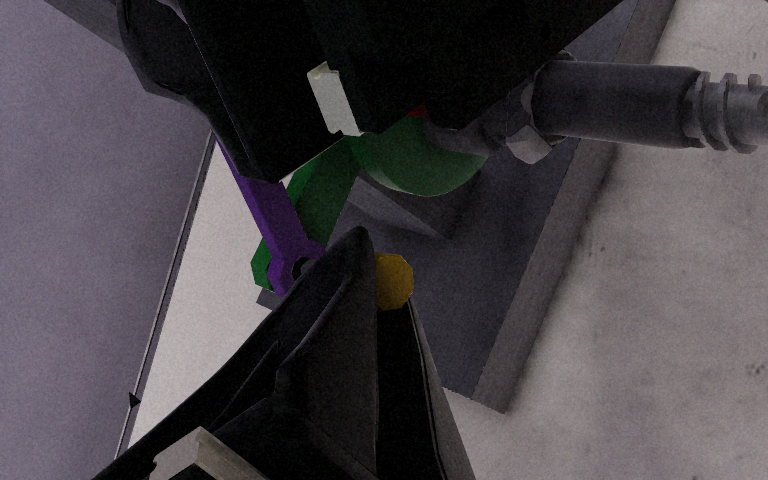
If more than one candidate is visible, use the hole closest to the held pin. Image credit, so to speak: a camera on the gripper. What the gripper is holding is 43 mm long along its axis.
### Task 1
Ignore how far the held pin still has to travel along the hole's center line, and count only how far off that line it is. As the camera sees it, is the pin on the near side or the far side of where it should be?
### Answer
the near side
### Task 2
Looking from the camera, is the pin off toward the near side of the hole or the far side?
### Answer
Near side
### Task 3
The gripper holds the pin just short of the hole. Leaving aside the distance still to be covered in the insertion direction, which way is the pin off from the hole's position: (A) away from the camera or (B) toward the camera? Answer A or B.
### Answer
B
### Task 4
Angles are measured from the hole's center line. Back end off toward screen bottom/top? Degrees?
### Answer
Toward screen top, 5°
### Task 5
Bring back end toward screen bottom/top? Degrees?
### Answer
Toward screen bottom, 5°
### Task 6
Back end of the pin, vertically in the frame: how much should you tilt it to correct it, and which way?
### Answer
5°, down
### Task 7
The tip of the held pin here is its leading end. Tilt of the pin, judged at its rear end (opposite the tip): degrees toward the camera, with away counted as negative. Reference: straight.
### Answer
13°
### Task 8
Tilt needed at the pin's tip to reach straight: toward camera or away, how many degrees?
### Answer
Toward, 13°
